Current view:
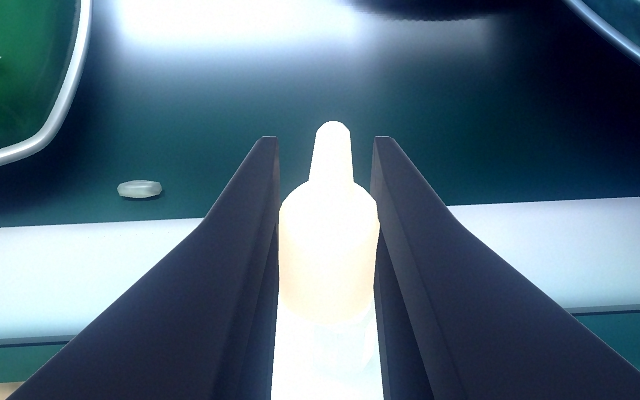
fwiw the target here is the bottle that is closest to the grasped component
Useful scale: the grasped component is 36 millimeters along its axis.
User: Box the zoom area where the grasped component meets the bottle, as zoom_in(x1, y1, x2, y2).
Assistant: zoom_in(120, 40, 460, 380)
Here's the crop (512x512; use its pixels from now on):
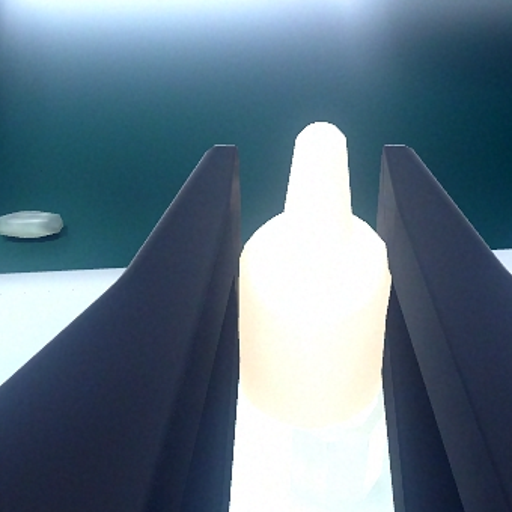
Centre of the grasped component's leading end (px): (311, 370)
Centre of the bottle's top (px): (335, 395)
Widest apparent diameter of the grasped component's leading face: 145 px
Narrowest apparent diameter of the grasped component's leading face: 114 px
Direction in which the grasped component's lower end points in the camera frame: [0.00, 0.71, 0.70]
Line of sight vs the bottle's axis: 32°
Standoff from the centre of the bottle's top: 6 mm
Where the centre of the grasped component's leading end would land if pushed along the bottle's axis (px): (310, 396)
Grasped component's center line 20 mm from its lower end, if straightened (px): (314, 263)

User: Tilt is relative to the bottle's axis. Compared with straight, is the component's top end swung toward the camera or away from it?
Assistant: The top end is swung away from the camera.

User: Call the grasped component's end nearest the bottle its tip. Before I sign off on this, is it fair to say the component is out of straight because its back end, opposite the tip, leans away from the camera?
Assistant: Yes

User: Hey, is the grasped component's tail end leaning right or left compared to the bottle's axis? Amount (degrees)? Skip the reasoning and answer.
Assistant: 1° left
